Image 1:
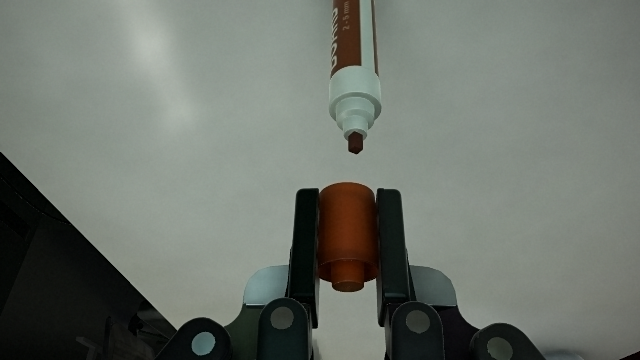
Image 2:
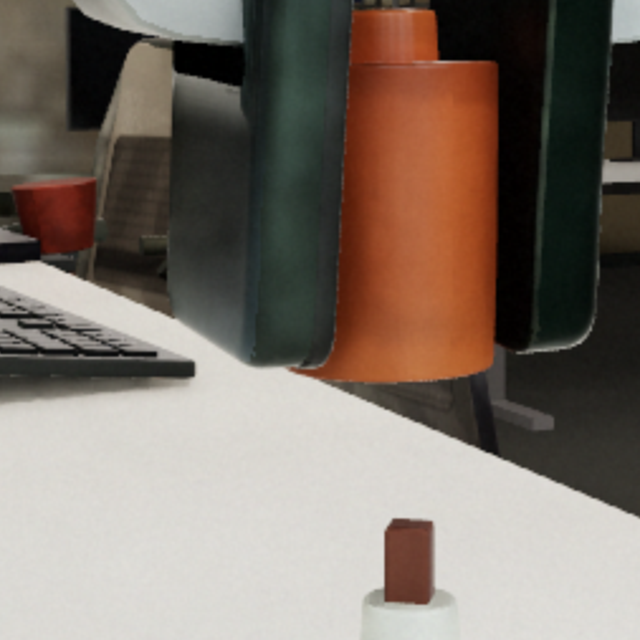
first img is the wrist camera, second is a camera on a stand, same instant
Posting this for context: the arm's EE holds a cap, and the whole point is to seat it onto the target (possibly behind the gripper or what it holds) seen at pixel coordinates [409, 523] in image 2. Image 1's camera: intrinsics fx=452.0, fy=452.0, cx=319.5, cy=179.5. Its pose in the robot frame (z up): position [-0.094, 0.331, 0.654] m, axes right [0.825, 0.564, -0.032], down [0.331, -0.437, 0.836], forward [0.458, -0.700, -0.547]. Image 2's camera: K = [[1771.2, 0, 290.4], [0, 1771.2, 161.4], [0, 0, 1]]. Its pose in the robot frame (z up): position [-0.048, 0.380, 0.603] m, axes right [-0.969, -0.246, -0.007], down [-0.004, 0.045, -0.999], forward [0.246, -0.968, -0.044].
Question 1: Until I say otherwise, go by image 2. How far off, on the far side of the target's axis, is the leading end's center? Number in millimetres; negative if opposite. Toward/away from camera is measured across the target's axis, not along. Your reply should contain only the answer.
10.2
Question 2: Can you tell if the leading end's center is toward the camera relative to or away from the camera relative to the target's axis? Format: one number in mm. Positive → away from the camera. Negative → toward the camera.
10.2
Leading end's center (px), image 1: [346, 196]
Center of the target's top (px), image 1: [355, 150]
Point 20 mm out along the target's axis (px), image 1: [356, 205]
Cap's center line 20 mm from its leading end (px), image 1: [347, 254]
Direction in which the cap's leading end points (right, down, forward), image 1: [0.02, -0.84, 0.55]
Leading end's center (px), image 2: [386, 365]
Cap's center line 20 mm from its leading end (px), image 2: [382, 131]
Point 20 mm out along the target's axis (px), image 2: [408, 274]
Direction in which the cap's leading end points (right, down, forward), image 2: [0.02, 1.00, 0.05]
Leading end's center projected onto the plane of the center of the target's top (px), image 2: [387, 493]
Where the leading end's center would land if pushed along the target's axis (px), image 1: [346, 168]
